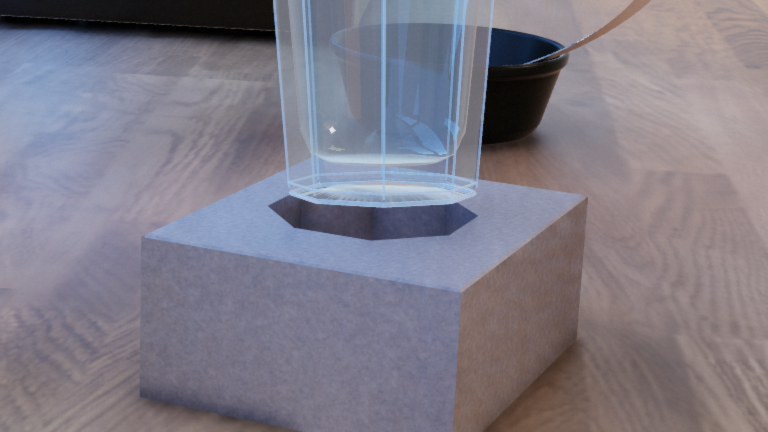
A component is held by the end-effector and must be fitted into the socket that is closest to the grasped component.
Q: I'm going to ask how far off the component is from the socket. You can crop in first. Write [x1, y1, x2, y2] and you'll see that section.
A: [160, 0, 580, 420]
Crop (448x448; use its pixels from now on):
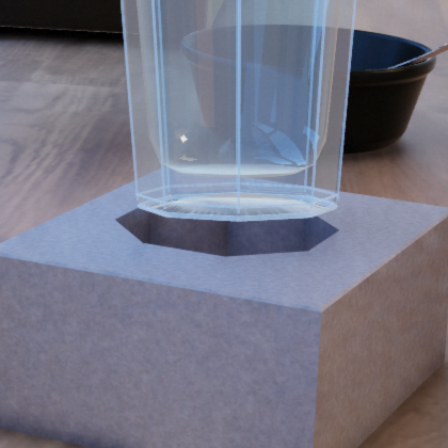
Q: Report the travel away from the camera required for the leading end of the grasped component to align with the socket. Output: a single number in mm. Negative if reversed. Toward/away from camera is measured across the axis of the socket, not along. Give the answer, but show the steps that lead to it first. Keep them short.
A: Leading end at (237, 209), socket at (227, 224)
Gap along the axis ≈ 4.1 mm
Pushed straight in, it lands at (236, 222)
Its miss has a component of 3.0 px away from the camera
Scale that way ≈ 0.86 px/mm
Offset = 3.0 / 0.86 = 3.5 mm
Final answer: -3.5
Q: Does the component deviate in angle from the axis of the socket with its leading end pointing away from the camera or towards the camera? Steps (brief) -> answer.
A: If it were straight, the component would be seen about 75° from end-on
It's seen about 82° from end-on
Its top leans 82 - 75 = 7° away from the camera, so its leading end points towards the camera
Final answer: towards
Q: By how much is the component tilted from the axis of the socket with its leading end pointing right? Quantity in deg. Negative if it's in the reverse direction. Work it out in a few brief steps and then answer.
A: Leading end at (237, 209)
50 mm back along its center line: (238, 47)
If it were straight, that would be at (245, 49)
The difference has a component of 7.0 px left
At about 3.29 px/mm, that's 7.0 / 3.29 = 2.1 mm
Its top leans asin(2.1 / 50) = 2° that way, so its leading end points right
Final answer: +2
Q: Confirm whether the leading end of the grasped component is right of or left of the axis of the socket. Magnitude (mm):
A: right, 3.0 mm
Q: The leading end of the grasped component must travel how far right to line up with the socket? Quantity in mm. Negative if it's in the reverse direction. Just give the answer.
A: -3.0
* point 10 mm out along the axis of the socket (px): (228, 193)
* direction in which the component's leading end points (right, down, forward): [-0.01, 0.99, 0.14]
